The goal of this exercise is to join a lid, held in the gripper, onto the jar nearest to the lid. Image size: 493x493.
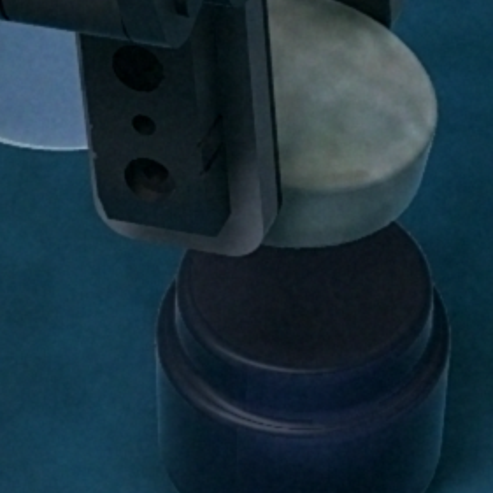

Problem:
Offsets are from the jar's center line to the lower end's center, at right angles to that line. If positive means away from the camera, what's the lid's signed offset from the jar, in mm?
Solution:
-7 mm
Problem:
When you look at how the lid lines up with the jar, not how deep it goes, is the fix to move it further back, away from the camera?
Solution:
Yes
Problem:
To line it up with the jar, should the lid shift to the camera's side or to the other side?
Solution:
the other side
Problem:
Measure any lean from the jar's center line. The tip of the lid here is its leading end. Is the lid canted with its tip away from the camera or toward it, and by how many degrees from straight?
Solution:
Tip toward the camera, 5.8°
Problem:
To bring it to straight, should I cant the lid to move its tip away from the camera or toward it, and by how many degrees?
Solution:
Tip away from the camera, 5.8°
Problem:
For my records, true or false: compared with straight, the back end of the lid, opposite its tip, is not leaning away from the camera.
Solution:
False
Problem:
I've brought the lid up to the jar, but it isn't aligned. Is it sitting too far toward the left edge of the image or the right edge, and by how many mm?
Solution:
The left edge, 5 mm
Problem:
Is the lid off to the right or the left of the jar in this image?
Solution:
The left
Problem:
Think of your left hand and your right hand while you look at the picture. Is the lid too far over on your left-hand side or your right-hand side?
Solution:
It's too far over on the left-hand side.
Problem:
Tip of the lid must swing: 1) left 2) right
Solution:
2
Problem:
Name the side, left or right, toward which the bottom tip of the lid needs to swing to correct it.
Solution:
right
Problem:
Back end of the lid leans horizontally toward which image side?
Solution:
Right
